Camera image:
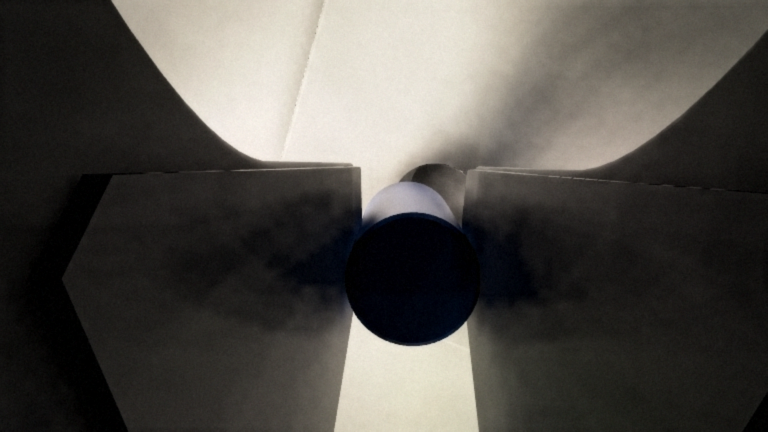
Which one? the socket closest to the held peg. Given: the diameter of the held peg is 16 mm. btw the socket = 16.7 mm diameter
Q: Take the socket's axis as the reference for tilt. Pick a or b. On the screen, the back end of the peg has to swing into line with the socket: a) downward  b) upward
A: a

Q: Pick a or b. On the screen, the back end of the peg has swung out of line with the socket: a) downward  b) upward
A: b

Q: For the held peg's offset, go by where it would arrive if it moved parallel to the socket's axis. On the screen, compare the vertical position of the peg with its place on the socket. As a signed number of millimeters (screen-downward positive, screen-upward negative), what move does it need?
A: -2 mm

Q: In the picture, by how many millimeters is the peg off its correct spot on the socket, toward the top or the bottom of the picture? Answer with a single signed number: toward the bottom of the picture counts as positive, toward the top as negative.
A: +2 mm

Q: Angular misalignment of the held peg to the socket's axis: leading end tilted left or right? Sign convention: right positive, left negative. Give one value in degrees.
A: -15

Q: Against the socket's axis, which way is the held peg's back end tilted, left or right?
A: Right

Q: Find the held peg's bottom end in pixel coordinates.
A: (407, 226)

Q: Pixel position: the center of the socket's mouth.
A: (436, 210)

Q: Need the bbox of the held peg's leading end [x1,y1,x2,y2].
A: [362, 181, 452, 270]

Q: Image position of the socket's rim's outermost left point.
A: (391, 207)

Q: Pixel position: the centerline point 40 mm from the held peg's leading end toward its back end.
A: (411, 266)

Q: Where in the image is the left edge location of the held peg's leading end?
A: (362, 225)

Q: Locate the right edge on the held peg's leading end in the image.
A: (452, 227)

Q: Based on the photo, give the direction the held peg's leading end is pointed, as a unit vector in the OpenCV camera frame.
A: [0.02, -0.12, 0.99]

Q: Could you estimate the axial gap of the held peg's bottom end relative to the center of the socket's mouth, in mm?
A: 4 mm

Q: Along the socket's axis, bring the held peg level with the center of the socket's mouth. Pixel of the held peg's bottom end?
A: (413, 220)

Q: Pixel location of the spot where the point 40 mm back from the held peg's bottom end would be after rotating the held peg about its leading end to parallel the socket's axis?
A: (333, 297)

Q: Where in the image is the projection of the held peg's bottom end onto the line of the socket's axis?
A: (431, 215)
